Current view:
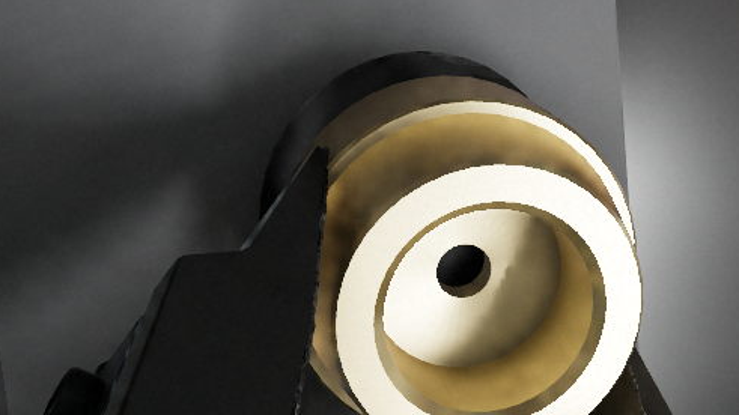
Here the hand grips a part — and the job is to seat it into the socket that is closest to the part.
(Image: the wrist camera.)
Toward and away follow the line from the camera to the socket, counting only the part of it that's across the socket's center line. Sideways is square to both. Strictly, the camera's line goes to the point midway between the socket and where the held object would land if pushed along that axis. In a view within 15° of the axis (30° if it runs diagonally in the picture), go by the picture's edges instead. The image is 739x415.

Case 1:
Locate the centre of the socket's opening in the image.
(420, 212)
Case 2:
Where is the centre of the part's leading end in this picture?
(440, 234)
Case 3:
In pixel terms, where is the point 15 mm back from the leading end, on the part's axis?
(466, 275)
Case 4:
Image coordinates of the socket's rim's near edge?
(283, 131)
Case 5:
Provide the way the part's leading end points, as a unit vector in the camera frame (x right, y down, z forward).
[-0.20, -0.23, 0.95]
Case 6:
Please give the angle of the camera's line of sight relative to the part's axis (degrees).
21.2
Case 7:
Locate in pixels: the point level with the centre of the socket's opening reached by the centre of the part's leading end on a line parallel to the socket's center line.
(428, 226)
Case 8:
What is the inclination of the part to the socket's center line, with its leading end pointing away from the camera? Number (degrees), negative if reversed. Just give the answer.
1.5
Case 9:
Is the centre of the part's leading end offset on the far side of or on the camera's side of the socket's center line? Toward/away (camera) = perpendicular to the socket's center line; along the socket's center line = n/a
far side
